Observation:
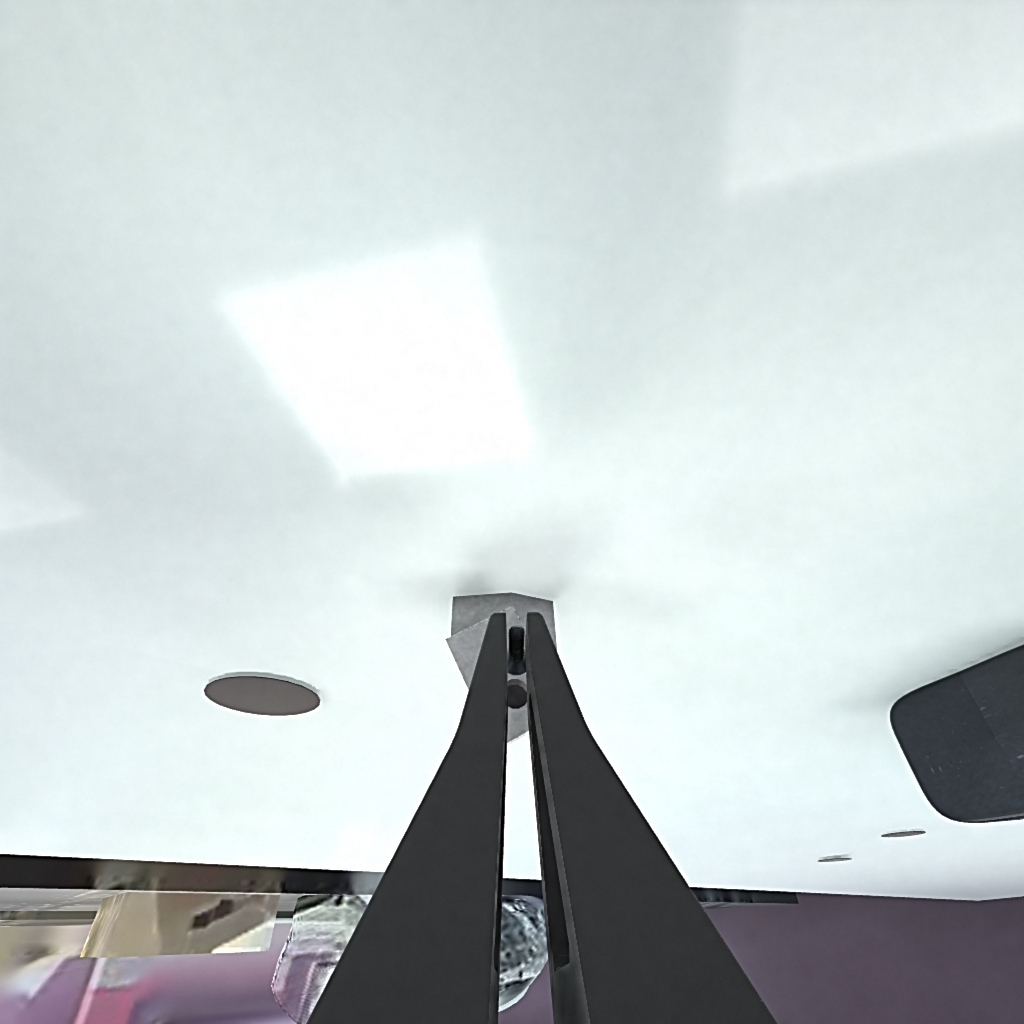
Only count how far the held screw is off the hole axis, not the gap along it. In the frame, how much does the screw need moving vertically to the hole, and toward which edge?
3.0 mm, toward the bottom edge
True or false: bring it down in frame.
True
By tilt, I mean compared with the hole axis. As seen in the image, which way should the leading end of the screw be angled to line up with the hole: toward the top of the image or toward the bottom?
top
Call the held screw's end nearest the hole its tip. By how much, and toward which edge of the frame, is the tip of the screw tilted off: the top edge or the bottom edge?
11° toward the bottom edge
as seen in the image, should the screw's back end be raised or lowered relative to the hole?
it should be lowered.
